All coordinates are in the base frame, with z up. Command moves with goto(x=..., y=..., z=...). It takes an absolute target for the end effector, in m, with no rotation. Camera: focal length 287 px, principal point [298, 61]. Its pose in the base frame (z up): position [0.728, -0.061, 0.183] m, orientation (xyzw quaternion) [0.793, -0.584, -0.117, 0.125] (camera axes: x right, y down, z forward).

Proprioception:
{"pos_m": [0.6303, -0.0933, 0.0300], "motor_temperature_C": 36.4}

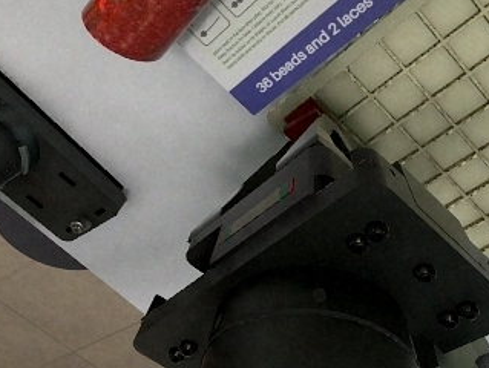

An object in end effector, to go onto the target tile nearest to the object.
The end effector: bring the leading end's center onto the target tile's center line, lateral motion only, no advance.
goto(x=0.6262, y=-0.0936, z=0.0300)

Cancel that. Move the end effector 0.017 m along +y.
goto(x=0.6303, y=-0.0763, z=0.0300)
